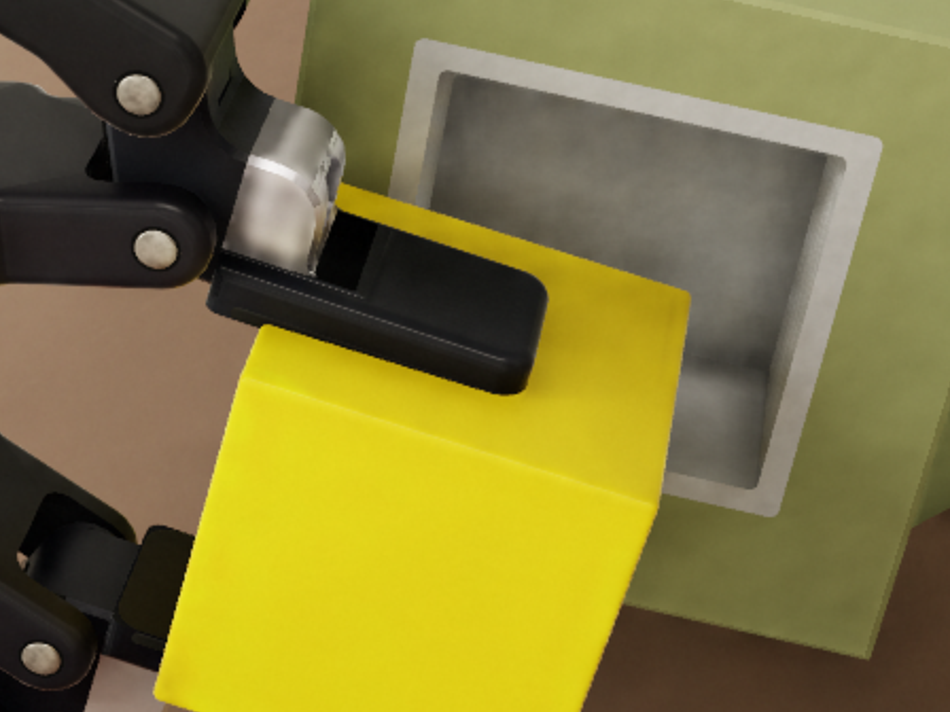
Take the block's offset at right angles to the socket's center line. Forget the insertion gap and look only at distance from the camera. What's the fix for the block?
Move it toward the camera.
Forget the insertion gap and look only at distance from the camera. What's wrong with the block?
Too far from the camera.
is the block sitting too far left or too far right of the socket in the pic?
too far left
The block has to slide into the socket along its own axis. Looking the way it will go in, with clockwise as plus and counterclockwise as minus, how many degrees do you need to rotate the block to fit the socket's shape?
-6°
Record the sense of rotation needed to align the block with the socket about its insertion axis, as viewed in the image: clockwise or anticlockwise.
anticlockwise
